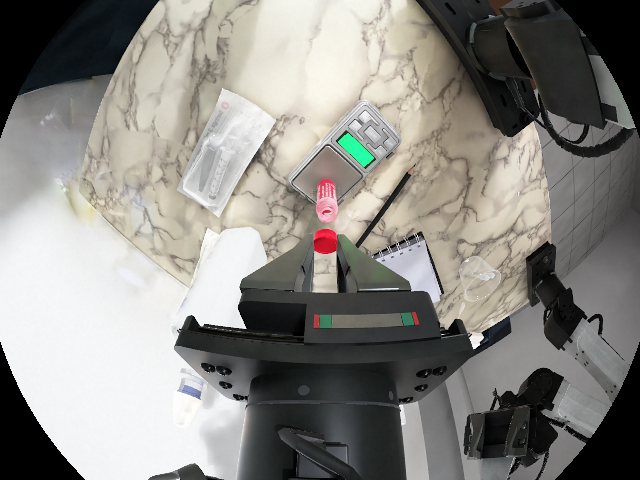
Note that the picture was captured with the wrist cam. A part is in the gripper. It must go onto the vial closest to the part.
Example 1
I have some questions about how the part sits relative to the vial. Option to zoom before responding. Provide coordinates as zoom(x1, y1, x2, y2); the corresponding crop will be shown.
zoom(260, 160, 360, 260)
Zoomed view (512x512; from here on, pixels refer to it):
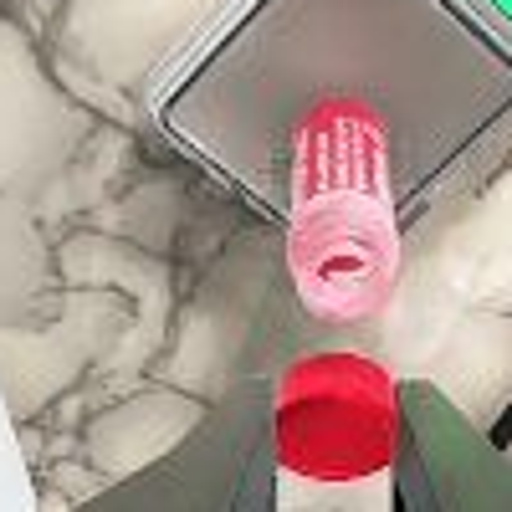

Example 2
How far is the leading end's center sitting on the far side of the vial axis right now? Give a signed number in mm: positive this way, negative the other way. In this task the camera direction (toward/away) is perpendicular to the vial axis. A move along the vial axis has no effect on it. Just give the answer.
-3

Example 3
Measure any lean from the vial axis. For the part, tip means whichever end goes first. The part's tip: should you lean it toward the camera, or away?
away

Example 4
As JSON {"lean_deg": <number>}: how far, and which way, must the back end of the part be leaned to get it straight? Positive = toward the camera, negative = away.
{"lean_deg": 14}

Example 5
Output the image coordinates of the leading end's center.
(334, 390)

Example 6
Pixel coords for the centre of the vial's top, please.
(343, 282)

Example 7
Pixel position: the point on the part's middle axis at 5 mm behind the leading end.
(334, 418)

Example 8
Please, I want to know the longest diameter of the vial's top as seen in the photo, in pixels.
96 px

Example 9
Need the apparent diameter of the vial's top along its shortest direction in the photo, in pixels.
83 px

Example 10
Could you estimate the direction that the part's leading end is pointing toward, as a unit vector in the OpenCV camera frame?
[0.01, -0.76, 0.65]

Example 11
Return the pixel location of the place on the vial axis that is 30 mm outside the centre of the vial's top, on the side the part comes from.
(346, 388)

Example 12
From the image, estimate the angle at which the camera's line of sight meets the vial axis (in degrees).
30°

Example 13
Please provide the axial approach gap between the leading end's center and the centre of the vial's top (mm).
35 mm

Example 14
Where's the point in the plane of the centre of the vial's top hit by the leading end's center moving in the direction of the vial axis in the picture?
(333, 263)

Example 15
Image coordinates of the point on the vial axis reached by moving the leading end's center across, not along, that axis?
(346, 410)

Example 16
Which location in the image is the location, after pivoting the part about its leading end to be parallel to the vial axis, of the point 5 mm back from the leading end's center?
(335, 412)
